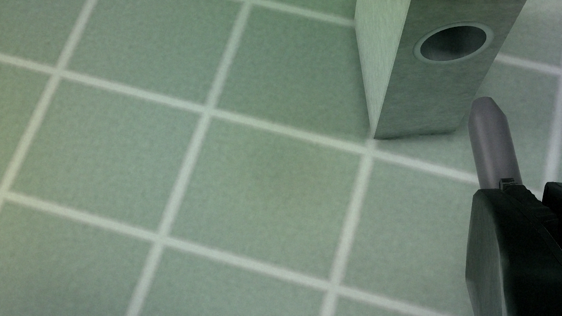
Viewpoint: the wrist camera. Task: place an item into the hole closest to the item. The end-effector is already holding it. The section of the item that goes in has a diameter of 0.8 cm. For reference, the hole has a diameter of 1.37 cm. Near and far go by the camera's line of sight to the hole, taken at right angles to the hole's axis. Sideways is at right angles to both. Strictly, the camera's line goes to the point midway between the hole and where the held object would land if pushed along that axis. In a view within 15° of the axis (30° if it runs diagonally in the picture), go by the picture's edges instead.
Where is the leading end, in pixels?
(481,100)
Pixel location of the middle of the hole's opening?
(453,44)
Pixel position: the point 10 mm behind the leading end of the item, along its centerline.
(491,144)
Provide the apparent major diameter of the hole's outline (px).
68
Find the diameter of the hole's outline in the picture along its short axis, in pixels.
32
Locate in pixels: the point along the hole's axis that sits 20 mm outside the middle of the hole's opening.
(471,130)
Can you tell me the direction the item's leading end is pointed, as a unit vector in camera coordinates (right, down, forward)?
[-0.09, -0.93, 0.36]
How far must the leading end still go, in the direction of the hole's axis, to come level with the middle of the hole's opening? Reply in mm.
13 mm
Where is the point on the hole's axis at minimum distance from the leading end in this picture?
(464,97)
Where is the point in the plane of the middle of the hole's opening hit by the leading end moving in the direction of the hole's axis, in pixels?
(469,48)
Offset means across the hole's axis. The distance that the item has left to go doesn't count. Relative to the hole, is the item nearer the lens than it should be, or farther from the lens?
Farther
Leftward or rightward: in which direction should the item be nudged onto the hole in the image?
Leftward
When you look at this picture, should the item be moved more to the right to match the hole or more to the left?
left
